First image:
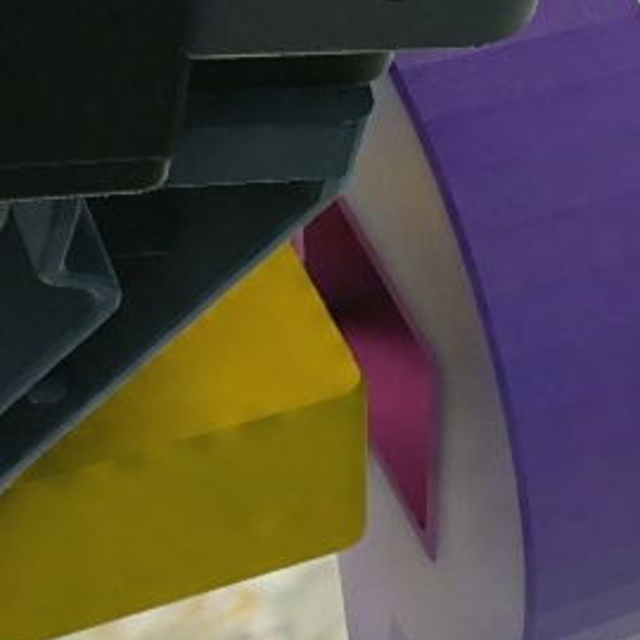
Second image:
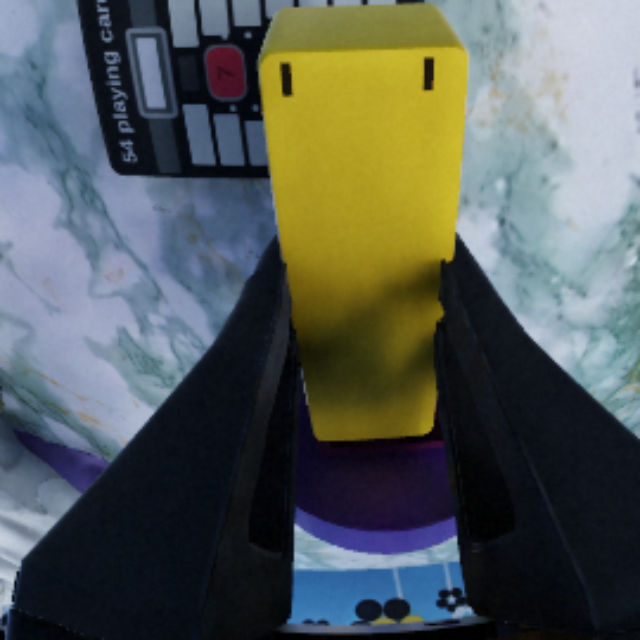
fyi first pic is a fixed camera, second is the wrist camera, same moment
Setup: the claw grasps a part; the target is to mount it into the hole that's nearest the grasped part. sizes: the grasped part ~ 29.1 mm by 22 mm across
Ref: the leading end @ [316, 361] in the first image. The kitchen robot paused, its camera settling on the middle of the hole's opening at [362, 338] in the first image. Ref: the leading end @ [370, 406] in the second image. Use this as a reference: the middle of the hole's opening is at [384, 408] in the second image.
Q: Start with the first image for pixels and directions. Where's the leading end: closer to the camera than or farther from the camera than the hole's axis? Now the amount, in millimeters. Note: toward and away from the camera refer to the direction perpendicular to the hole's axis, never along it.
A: closer, 4.7 mm
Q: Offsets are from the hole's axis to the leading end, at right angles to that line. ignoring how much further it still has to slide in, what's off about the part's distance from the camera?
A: it's too close
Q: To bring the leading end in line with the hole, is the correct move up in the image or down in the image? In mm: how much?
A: up, 0.9 mm
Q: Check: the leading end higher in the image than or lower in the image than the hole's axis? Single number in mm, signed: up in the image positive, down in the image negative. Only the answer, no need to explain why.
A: -0.9
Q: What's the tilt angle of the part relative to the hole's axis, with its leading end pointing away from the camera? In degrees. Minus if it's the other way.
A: +1
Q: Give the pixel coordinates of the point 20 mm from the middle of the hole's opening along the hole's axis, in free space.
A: [162, 395]
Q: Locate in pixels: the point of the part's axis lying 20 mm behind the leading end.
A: [107, 418]
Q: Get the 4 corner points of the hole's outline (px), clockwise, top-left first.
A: [298, 133], [429, 363], [425, 538], [307, 317]
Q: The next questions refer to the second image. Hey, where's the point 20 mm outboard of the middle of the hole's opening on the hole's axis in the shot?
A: [384, 368]
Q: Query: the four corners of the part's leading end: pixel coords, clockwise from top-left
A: [315, 376], [420, 369], [432, 435], [315, 443]
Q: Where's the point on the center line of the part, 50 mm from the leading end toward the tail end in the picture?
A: [366, 281]
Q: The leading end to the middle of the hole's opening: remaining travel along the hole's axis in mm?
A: 6.1 mm
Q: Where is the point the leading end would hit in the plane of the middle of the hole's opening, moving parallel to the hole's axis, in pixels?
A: [371, 417]
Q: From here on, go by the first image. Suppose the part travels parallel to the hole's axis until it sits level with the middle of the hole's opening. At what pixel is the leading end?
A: [377, 344]
